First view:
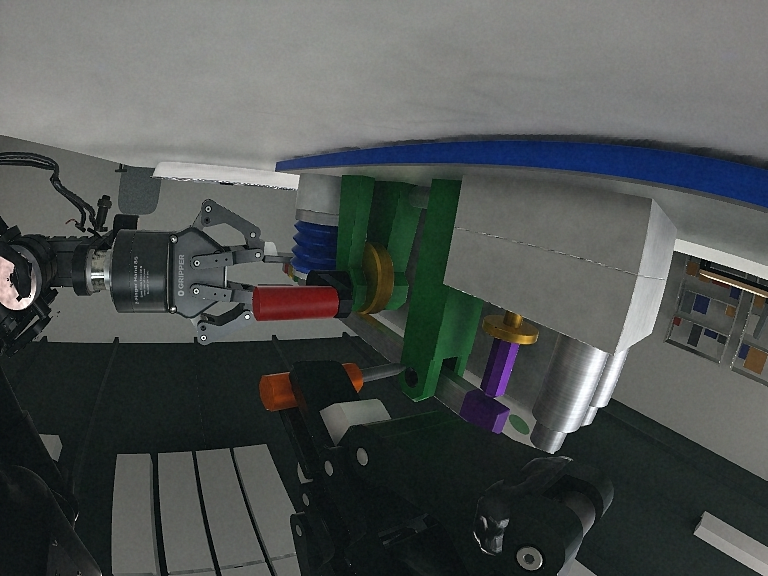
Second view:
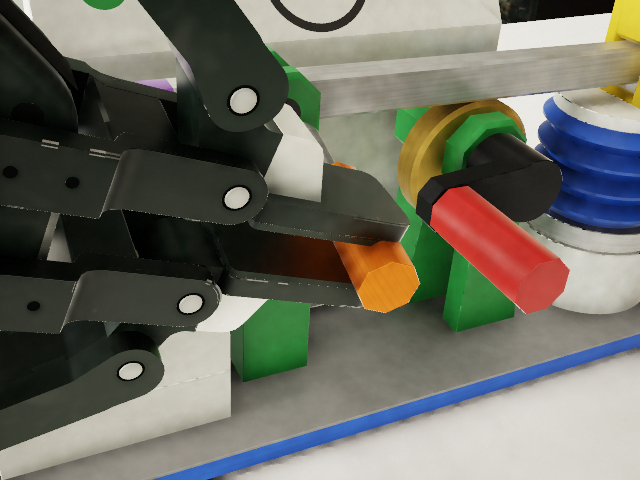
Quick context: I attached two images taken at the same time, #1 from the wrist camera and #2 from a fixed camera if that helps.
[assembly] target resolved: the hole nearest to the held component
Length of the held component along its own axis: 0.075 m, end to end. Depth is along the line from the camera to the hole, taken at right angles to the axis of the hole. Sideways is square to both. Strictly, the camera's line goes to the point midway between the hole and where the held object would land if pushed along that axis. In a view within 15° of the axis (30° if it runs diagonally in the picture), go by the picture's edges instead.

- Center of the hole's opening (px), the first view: [411, 377]
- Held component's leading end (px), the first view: [403, 366]
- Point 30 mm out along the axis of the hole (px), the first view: [359, 387]
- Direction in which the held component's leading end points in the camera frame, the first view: [0.71, 0.01, 0.70]
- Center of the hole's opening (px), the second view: [283, 115]
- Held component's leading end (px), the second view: [303, 126]
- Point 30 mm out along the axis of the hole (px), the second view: [327, 160]
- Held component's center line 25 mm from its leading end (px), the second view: [326, 169]
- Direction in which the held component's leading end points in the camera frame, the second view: [-0.26, -0.57, 0.78]
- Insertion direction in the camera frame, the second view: [-0.41, -0.50, 0.76]
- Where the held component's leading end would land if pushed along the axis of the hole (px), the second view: [301, 124]
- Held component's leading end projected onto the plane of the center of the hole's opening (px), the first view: [405, 366]

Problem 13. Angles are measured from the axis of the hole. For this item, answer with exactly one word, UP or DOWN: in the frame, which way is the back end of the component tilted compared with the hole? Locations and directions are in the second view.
DOWN

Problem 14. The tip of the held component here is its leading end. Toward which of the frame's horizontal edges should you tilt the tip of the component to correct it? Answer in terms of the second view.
Toward the bottom edge

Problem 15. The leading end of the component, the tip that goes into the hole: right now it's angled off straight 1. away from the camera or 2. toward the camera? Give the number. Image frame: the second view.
1

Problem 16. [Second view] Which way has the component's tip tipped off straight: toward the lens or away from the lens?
Away from the lens, by 3.7°.

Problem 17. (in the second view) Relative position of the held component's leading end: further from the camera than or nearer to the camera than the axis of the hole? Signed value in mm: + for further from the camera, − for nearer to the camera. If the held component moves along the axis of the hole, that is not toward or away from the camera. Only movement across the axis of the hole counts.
6.4

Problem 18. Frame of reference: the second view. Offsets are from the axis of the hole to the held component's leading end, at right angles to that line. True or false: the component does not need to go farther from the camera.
True

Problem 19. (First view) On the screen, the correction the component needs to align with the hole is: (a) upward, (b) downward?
(b) downward
